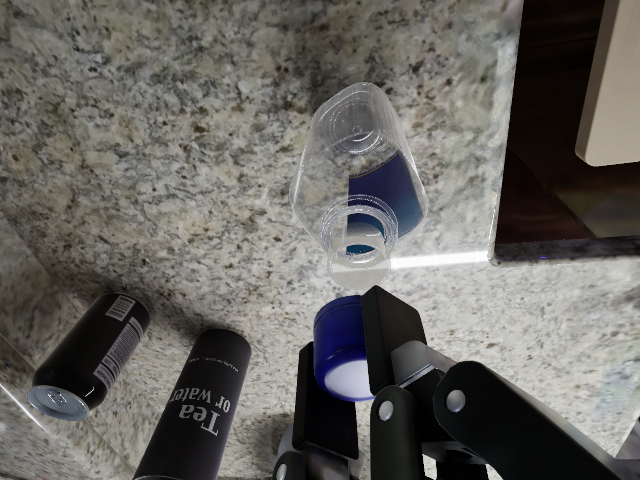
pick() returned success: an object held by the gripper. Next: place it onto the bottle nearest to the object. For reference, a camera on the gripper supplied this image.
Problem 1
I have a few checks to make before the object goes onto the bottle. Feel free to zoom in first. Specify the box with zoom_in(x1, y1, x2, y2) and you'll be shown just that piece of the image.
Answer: zoom_in(230, 200, 470, 440)
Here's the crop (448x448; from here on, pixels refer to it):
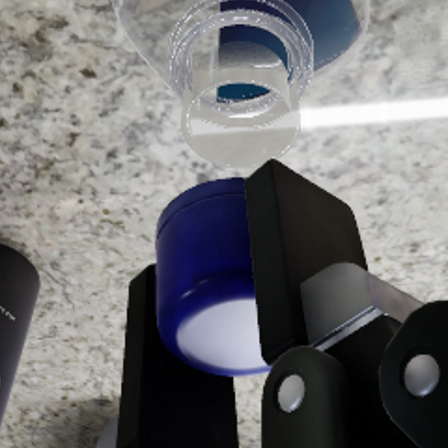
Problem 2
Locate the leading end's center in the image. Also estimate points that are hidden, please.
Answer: (232, 231)
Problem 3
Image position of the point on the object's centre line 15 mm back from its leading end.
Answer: (239, 295)
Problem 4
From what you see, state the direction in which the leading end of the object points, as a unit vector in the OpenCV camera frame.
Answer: [-0.01, -0.58, 0.82]
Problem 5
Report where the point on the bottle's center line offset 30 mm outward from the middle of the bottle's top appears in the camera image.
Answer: (241, 233)
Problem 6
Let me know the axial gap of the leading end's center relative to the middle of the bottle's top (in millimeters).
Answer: 17.6
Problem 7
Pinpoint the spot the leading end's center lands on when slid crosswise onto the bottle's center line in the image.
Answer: (241, 183)
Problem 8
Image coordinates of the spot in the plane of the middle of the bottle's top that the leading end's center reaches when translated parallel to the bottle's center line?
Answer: (232, 171)
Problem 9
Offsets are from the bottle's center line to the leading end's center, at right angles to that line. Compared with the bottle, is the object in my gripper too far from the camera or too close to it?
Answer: It's too far from the camera.
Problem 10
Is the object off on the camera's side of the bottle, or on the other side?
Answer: the other side
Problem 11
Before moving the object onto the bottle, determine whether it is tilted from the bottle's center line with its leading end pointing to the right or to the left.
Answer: left
